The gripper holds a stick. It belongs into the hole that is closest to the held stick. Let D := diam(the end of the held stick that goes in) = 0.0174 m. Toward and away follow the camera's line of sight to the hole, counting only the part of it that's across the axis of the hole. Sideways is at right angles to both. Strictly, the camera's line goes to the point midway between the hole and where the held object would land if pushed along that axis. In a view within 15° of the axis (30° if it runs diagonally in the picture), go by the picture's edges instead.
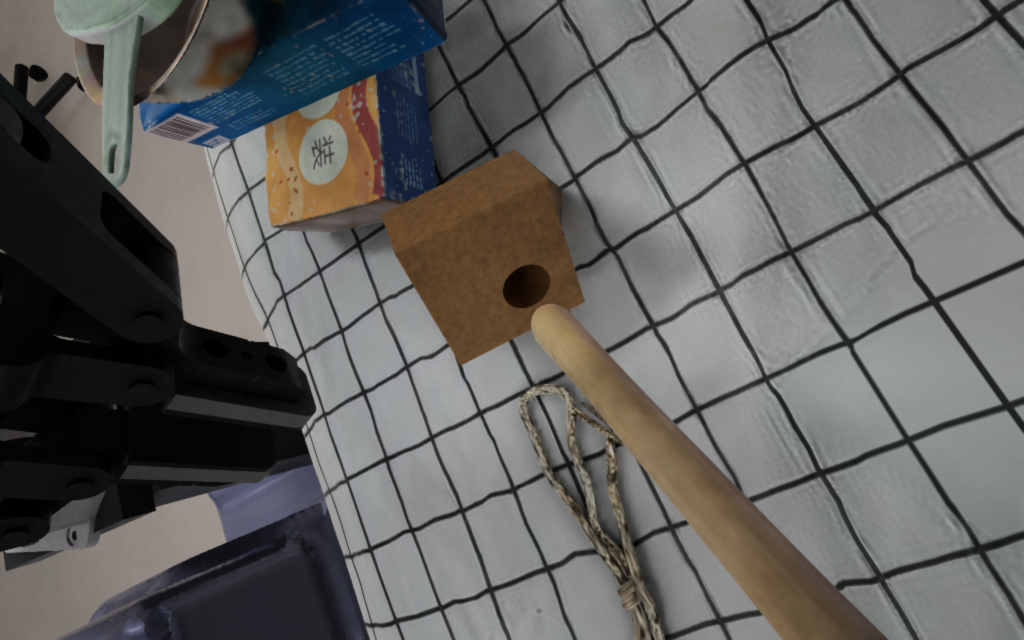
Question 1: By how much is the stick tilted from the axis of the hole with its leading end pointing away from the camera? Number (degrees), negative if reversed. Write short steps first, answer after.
If it were straight, the stick would be seen about 42° from end-on
It's seen about 42° from end-on
Its tail end leans 42 - 42 = 0°
Answer: 0
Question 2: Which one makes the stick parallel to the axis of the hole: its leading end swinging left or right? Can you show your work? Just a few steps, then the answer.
Leading end at [544, 317]
50 mm back along its center line: [612, 392]
If it were straight, that would be at [602, 400]
The difference has a component of 12.3 px right
At about 3.02 px/mm, that's 12.3 / 3.02 = 4.1 mm
Its tail end leans asin(4.1 / 50) = 5° that way, so its leading end points left
Answer: right
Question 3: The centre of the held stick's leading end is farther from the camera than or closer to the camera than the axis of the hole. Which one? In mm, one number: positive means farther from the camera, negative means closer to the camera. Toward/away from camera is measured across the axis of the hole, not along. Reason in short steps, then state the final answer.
Leading end at [544, 317], hole at [526, 286]
Gap along the axis ≈ 30.1 mm
Pushed straight in, it lands at [519, 280]
Its miss has a component of 9.9 px closer to the camera
Scale that way ≈ 1.74 px/mm
Offset = 9.9 / 1.74 = 5.7 mm
Answer: -5.7
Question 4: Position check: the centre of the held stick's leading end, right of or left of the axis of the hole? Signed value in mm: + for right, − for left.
-1.0
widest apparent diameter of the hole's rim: 51 px
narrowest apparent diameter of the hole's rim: 39 px
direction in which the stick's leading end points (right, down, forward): [-0.39, -0.50, 0.77]
